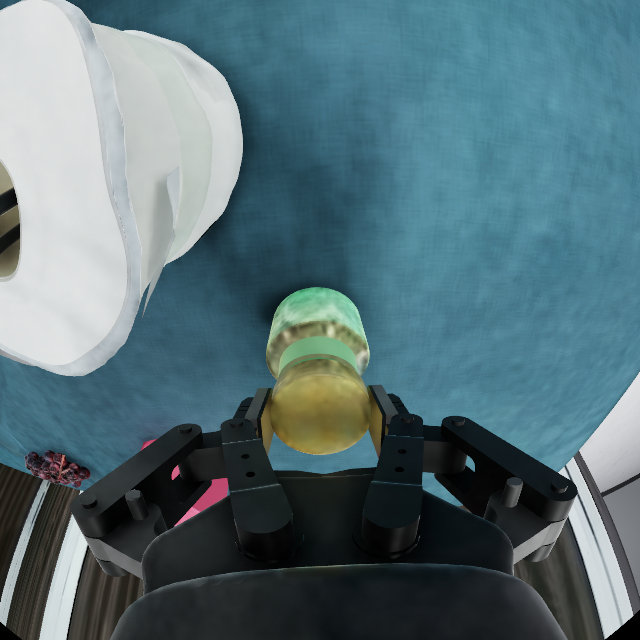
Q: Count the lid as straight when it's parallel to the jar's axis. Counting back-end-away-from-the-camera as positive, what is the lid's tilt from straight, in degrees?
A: -15 degrees
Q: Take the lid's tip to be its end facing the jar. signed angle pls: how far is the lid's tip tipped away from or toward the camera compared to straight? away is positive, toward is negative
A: +15°
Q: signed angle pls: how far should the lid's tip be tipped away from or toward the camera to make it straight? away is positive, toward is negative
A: -15°
